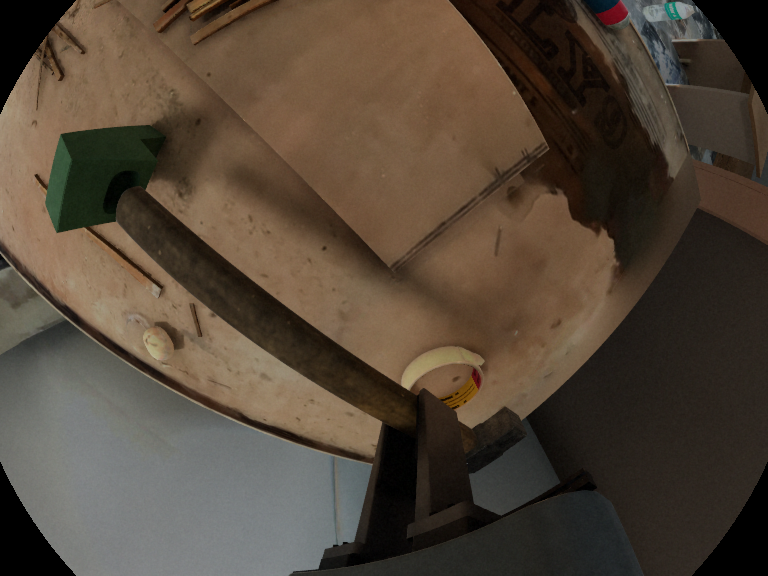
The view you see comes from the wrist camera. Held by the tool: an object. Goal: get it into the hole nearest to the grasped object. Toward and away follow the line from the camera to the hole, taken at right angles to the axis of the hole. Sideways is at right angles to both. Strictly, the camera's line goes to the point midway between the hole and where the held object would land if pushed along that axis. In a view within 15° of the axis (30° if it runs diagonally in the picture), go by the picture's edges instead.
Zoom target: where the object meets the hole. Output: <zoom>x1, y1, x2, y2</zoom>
<zoom>40, 100, 260, 320</zoom>
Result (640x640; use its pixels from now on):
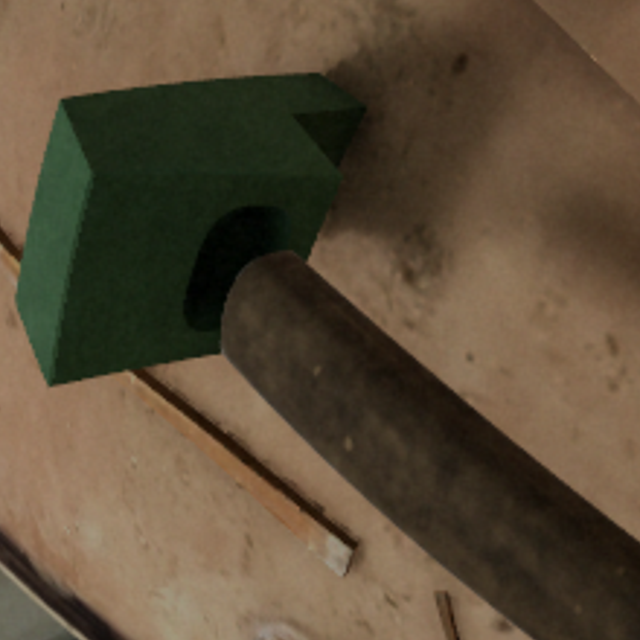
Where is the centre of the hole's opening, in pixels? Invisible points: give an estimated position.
(237, 269)
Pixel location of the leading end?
(250, 296)
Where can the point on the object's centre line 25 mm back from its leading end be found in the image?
(322, 366)
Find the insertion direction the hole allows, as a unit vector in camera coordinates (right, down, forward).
[-0.74, -0.66, -0.09]
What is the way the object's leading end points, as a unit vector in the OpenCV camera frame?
[-0.76, -0.60, -0.26]
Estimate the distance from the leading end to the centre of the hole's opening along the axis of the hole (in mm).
12.2
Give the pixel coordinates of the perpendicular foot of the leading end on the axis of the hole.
(259, 302)
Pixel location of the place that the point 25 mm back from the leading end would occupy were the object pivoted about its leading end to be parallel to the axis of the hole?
(304, 372)
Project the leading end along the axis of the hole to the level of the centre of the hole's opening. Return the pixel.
(227, 263)
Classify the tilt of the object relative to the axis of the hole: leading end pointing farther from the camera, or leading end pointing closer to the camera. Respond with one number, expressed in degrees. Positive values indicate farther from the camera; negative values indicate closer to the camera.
-7.2
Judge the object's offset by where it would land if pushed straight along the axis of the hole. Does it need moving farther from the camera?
Yes.
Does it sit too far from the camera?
No.
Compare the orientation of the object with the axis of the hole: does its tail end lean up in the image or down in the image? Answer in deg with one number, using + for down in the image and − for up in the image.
-7.7
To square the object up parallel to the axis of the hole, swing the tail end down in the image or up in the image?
Down
